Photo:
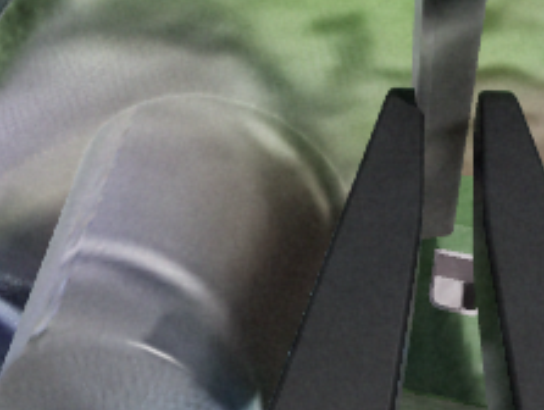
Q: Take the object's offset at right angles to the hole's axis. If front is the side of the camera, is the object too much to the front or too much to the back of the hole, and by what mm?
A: Too much to the back, 4 mm.

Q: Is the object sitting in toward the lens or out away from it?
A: out

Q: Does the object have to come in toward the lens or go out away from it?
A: in

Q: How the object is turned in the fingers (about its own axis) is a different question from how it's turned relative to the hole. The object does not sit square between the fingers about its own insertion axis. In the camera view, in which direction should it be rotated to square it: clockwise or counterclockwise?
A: Clockwise

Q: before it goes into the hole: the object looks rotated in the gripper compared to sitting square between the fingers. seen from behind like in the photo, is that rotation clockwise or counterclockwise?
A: counterclockwise

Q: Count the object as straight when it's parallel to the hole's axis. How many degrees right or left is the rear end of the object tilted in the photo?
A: 3° left.

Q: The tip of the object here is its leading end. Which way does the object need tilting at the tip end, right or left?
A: Left

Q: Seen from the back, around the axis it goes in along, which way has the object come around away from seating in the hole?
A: Counterclockwise

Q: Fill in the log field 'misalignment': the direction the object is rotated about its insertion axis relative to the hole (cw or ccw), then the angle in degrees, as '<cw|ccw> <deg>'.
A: ccw 15

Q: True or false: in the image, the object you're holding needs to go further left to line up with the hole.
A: False

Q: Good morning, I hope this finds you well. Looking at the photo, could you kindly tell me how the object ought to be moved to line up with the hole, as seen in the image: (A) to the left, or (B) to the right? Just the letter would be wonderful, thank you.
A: B

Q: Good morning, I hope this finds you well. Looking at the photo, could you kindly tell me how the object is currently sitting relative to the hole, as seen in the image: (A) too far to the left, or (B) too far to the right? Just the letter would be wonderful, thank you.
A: A
